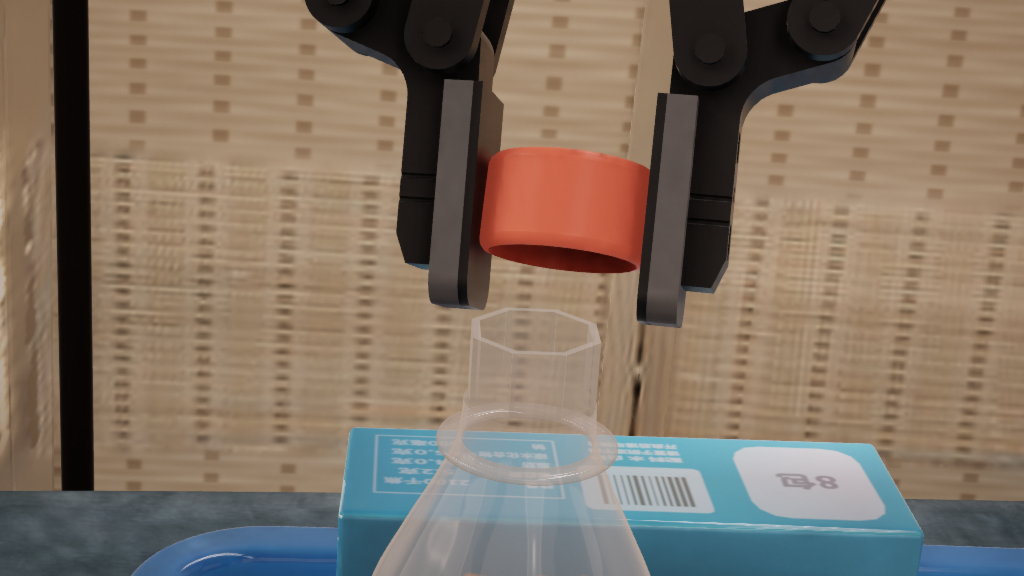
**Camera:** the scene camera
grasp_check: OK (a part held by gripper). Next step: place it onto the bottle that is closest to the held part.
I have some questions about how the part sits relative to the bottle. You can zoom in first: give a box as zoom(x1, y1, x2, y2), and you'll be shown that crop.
zoom(430, 110, 760, 440)
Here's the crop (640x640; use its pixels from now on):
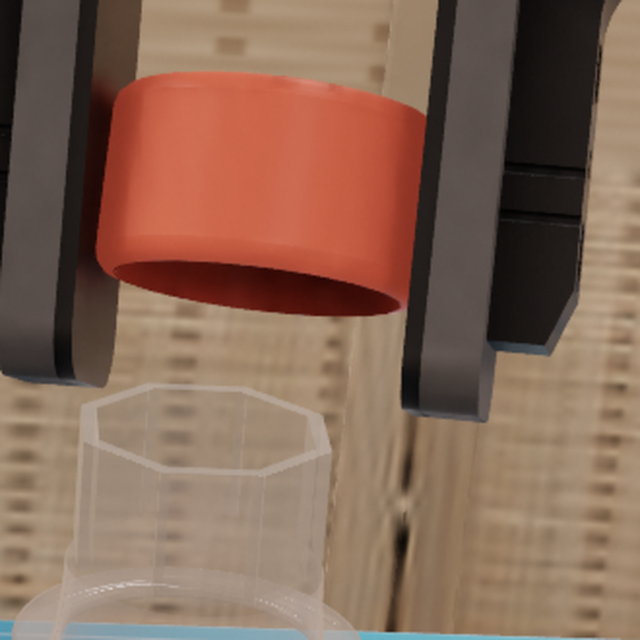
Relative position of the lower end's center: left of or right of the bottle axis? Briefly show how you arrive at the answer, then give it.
Lower end at [256, 289], bottle at [205, 427]
Gap along the axis ≈ 14.7 mm
Pushed straight on, it lands at [244, 443]
Its miss has a component of 39.9 px right
Scale that way ≈ 11.04 px/mm
Offset = 39.9 / 11.04 = 3.6 mm
Answer: right
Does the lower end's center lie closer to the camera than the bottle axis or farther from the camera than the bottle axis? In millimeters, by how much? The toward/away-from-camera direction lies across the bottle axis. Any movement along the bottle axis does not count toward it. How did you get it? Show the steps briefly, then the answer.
Lower end at [256, 289], bottle at [205, 427]
Gap along the axis ≈ 14.7 mm
Pushed straight on, it lands at [244, 443]
Its miss has a component of 13.4 px closer to the camera
Scale that way ≈ 3.94 px/mm
Offset = 13.4 / 3.94 = 3.4 mm
Answer: 3.4 mm closer
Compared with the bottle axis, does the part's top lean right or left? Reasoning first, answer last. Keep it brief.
Lower end at [256, 289]
10 mm back along its center line: [270, 179]
If it were straight, that would be at [265, 181]
The difference has a component of 5.1 px right
At about 11.33 px/mm, that's 5.1 / 11.33 = 0.5 mm
Its top leans asin(0.5 / 10) = 3° that way, so its lower end points left
Answer: right
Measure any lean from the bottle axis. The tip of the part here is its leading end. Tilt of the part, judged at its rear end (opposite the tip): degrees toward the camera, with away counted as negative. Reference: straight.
-27°
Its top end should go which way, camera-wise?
Toward the camera.
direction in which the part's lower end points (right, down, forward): [-0.13, 0.98, -0.13]
